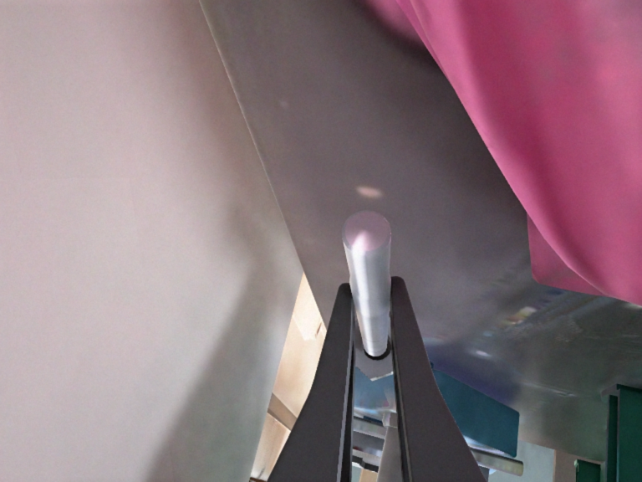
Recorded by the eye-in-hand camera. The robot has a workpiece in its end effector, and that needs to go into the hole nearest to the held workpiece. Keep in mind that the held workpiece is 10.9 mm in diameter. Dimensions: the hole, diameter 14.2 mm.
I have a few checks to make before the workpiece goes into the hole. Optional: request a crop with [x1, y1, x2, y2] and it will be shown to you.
[330, 280, 430, 380]
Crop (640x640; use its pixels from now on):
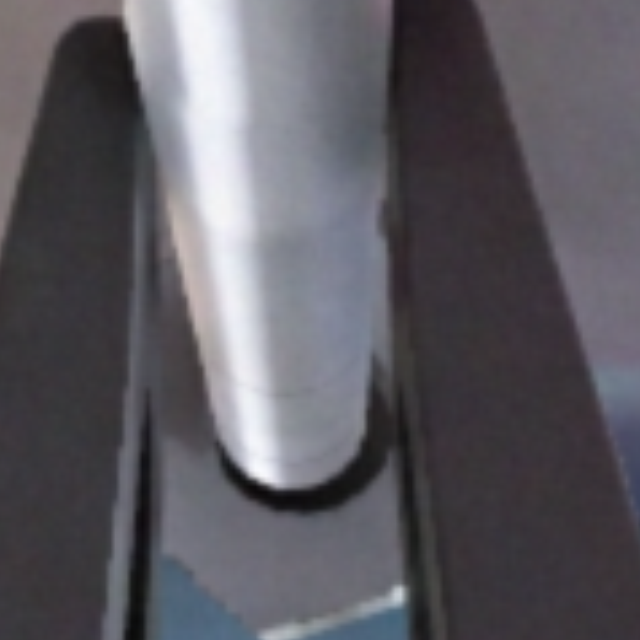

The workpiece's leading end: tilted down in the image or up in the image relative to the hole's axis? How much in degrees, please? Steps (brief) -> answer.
Leading end at [290, 413]
50 mm back along its center line: [279, 272]
If it were straight, that would be at [265, 330]
The difference has a component of 58.1 px up in the image
At about 17.62 px/mm, that's 58.1 / 17.62 = 3.3 mm
Its back end leans asin(3.3 / 50) = 4° that way, so its leading end points down in the image
Answer: 4° down

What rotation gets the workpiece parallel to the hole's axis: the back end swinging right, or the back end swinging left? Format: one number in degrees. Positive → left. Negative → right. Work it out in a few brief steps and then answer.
Leading end at [290, 413]
50 mm back along its center line: [279, 272]
If it were straight, that would be at [265, 330]
The difference has a component of 16.0 px right
At about 17.55 px/mm, that's 16.0 / 17.55 = 0.9 mm
Its back end leans asin(0.9 / 50) = 1° that way, so its leading end points left
Answer: 1

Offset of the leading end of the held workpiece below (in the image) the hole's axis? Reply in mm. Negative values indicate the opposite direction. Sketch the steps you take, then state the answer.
Leading end at [290, 413], hole at [298, 414]
Gap along the axis ≈ 2.2 mm
Pushed straight in, it lands at [291, 416]
Its miss has a component of 1.5 px down in the image
Scale that way ≈ 13.9 px/mm
Offset = 1.5 / 13.9 = 0.1 mm
Answer: 0.1

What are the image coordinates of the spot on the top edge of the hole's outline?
[295, 315]

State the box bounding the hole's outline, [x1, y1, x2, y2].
[202, 316, 396, 513]

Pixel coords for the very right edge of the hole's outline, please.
[397, 413]

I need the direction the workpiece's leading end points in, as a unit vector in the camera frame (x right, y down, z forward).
[0.12, 0.36, 0.92]
